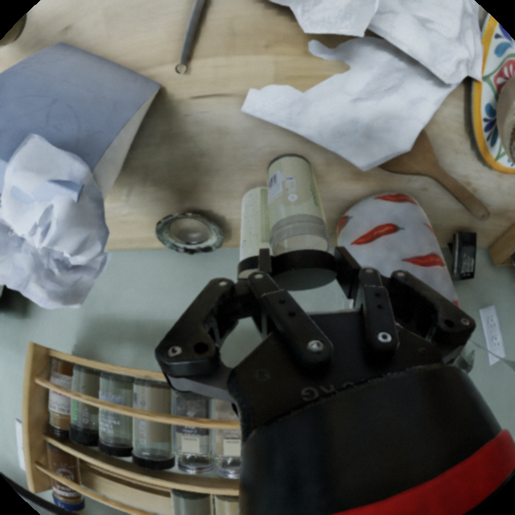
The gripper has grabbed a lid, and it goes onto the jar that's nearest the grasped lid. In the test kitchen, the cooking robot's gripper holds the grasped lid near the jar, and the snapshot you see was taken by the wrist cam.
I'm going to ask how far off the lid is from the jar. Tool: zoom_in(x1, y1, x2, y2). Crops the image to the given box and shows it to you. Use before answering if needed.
zoom_in(240, 220, 350, 330)
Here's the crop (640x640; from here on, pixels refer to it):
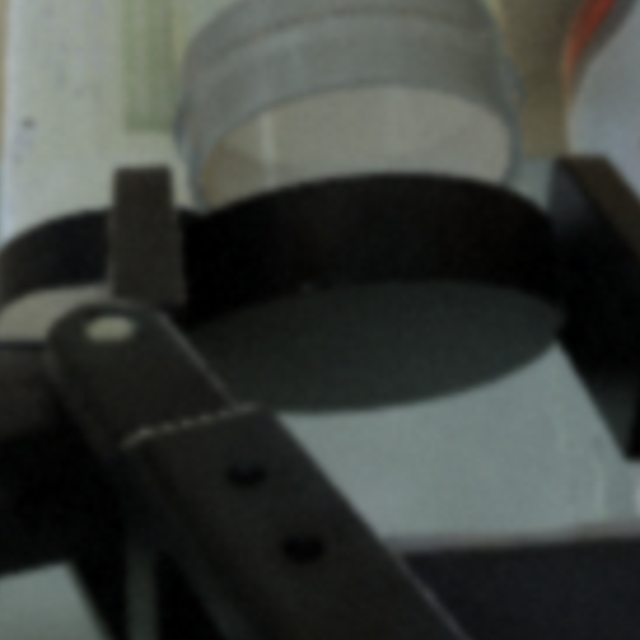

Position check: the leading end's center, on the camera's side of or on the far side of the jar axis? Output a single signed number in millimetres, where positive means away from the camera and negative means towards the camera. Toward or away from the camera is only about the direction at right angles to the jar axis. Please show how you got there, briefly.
Leading end at (353,262), jar at (357,178)
Gap along the axis ≈ 14.7 mm
Pushed straight on, it lands at (341,165)
Its miss has a component of 15.3 px towards the camera
Scale that way ≈ 3.82 px/mm
Offset = 15.3 / 3.82 = 4.0 mm
Answer: -4.0

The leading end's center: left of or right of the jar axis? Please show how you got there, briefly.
Leading end at (353,262), jar at (357,178)
Gap along the axis ≈ 14.7 mm
Pushed straight on, it lands at (341,165)
Its miss has a component of 14.4 px left
Scale that way ≈ 7.37 px/mm
Offset = 14.4 / 7.37 = 2.0 mm
Answer: Left

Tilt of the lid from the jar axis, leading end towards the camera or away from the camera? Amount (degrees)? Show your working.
Leading end at (353,262)
10 mm back along its center line: (361,335)
If it were straight, that would be at (361,332)
The difference has a component of 2.9 px away from the camera
At about 3.26 px/mm, that's 2.9 / 3.26 = 0.9 mm
Its tail end leans asin(0.9 / 10) = 5° that way, so its leading end points towards the camera
Answer: Towards, 5°

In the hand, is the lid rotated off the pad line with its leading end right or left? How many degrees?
0°

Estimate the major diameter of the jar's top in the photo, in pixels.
346 px

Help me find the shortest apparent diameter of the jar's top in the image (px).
178 px

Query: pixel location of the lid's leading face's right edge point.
(552,238)

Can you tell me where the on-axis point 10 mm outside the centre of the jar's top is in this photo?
(366,243)

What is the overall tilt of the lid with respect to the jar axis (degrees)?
5°
